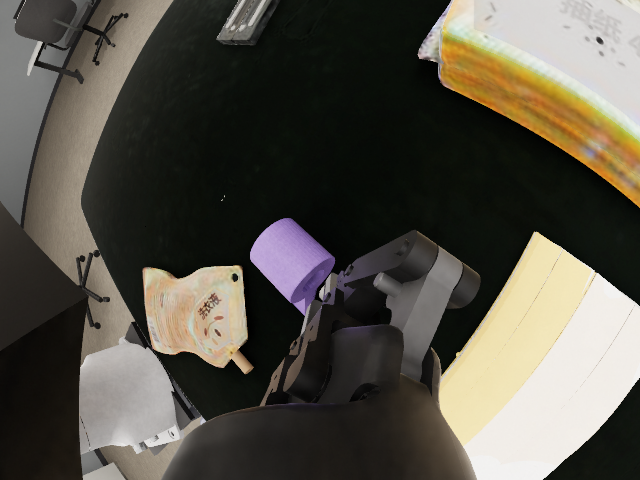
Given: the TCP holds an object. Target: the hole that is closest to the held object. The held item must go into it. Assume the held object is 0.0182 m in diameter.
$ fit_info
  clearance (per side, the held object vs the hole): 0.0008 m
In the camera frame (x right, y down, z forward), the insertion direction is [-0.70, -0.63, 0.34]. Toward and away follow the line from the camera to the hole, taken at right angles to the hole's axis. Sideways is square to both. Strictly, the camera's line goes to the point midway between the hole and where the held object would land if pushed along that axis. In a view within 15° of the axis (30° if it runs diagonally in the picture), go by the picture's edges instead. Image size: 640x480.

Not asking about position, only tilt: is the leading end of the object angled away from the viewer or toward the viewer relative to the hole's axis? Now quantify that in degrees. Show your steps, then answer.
If it were straight, the object would be seen about 78° from end-on
It's seen about 64° from end-on
Its back end leans 78 - 64 = 14° toward the viewer, so its leading end points away from the viewer
Answer: away, 14 degrees
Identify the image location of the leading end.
[327, 288]
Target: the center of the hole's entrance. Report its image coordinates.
[313, 281]
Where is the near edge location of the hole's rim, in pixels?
[310, 278]
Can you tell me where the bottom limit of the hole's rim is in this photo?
[302, 291]
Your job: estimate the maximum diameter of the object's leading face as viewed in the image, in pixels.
24 px
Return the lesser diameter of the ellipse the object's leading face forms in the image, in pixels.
10 px
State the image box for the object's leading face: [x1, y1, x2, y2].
[318, 279, 337, 297]
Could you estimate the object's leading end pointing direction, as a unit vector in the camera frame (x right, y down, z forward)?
[-0.62, -0.56, 0.55]
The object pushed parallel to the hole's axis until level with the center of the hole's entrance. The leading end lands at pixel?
[314, 276]
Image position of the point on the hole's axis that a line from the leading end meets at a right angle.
[326, 293]
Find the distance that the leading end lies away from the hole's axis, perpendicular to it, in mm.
6.4 mm
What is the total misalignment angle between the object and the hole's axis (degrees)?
14 degrees
